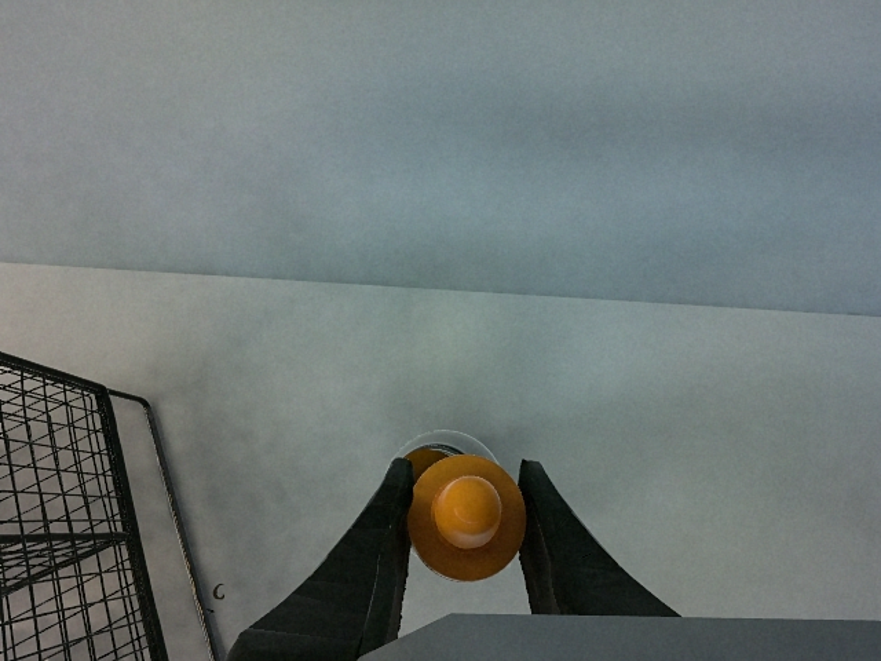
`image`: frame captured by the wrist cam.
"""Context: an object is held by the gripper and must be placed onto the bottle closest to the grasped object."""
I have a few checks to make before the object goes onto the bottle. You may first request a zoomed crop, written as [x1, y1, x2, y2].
[340, 371, 630, 661]
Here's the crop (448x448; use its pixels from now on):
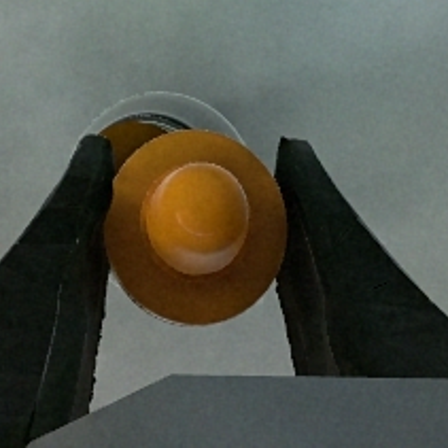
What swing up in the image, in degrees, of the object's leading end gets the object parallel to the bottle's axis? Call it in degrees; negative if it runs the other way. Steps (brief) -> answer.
Leading end at [190, 230]
30 mm back along its center line: [200, 217]
If it were straight, that would be at [183, 238]
The difference has a component of 21.1 px up in the image
At about 7.25 px/mm, that's 21.1 / 7.25 = 2.9 mm
Its tail end leans asin(2.9 / 30) = 6° that way, so its leading end points down in the image
Answer: 6
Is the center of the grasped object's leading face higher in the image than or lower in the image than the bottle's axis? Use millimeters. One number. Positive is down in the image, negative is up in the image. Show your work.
Leading end at [190, 230], bottle at [132, 186]
Gap along the axis ≈ 8.1 mm
Pushed straight on, it lands at [192, 228]
Its miss has a component of 42.2 px down in the image
Scale that way ≈ 5.38 px/mm
Offset = 42.2 / 5.38 = 7.8 mm
Answer: 7.8
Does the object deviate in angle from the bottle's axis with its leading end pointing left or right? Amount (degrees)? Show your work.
Leading end at [190, 230]
30 mm back along its center line: [200, 217]
If it were straight, that would be at [183, 238]
The difference has a component of 17.5 px right
At about 6.77 px/mm, that's 17.5 / 6.77 = 2.6 mm
Its tail end leans asin(2.6 / 30) = 5° that way, so its leading end points left
Answer: 5° left
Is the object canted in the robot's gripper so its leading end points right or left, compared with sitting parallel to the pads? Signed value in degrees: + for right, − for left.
-1
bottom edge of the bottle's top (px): [132, 256]
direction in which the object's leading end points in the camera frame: [0.00, 0.42, 0.91]
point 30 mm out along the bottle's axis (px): [112, 183]
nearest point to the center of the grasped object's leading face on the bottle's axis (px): [128, 185]
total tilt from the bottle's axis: 7°
